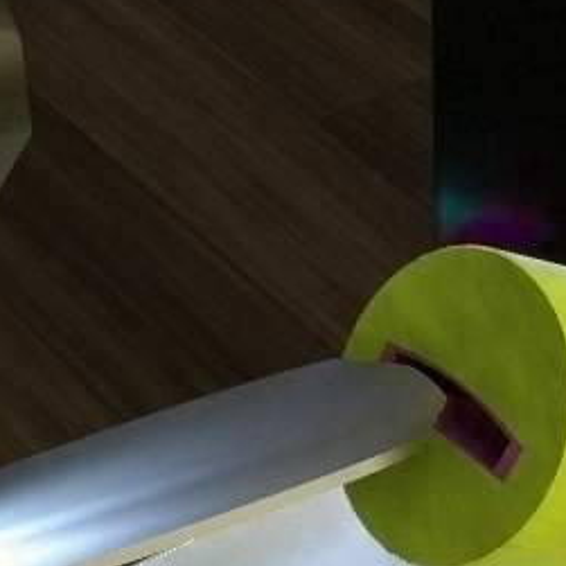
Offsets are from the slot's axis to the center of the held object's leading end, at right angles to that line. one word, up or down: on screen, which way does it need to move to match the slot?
down
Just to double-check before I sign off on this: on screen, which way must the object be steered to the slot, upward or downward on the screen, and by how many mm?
Downward, 2 mm
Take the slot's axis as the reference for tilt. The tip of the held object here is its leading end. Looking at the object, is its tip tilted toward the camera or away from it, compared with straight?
toward
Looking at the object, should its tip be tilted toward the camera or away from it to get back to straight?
away
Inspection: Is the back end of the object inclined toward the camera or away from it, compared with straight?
The back end is inclined 9° away from the camera.
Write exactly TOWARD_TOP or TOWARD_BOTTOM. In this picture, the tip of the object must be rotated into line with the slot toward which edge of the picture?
TOWARD_BOTTOM
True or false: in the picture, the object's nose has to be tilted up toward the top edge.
False
